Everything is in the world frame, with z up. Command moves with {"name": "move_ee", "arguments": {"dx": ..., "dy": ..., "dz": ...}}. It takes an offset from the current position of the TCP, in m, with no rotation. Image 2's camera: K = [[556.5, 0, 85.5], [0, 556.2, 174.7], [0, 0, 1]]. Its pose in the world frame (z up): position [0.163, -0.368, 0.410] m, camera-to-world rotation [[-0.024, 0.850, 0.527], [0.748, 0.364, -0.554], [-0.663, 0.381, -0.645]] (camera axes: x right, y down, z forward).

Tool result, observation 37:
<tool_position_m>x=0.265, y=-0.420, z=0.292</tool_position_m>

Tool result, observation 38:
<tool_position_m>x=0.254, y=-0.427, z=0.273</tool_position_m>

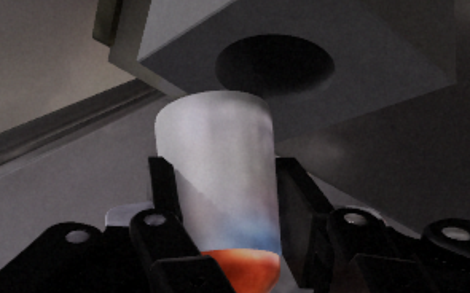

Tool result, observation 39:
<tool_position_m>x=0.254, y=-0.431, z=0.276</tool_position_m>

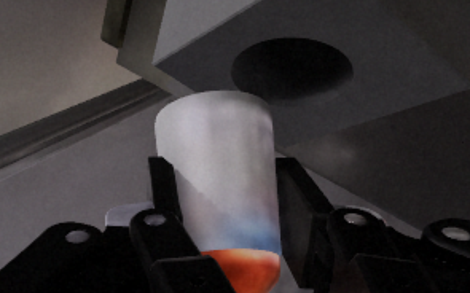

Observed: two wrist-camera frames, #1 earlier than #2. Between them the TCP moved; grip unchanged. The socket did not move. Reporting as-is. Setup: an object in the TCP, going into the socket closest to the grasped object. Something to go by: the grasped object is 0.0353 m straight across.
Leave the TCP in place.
{"name": "move_ee", "arguments": {"dx": 0.000, "dy": 0.000, "dz": 0.000}}

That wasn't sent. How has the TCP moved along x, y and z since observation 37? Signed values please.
x=-0.011, y=-0.011, z=-0.016
